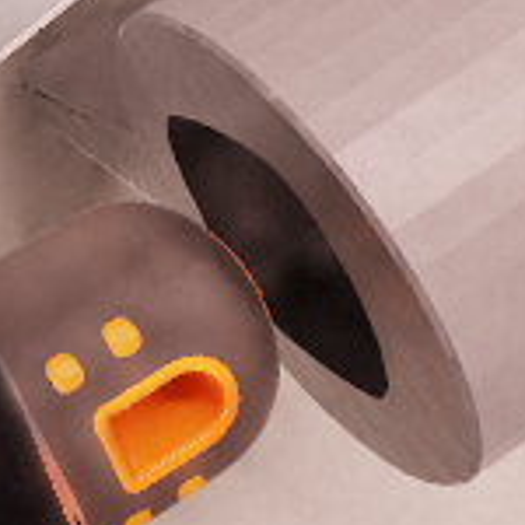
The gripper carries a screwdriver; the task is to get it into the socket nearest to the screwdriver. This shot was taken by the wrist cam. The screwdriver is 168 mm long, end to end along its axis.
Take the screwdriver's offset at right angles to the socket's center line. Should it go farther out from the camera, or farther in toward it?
Farther in toward the camera, 3.1 mm.
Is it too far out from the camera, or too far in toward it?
Too far out from the camera, 3.1 mm.
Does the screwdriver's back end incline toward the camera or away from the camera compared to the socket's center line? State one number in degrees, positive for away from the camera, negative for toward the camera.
-7
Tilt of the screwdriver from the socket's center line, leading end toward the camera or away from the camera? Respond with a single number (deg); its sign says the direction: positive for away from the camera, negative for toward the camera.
+7
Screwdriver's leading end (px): [238, 279]
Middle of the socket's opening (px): [269, 251]
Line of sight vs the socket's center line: 74 degrees
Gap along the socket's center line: 3.8 mm
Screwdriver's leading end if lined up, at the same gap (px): [240, 271]
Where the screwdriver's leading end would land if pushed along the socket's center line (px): [266, 261]
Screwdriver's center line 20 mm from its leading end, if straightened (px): [90, 378]
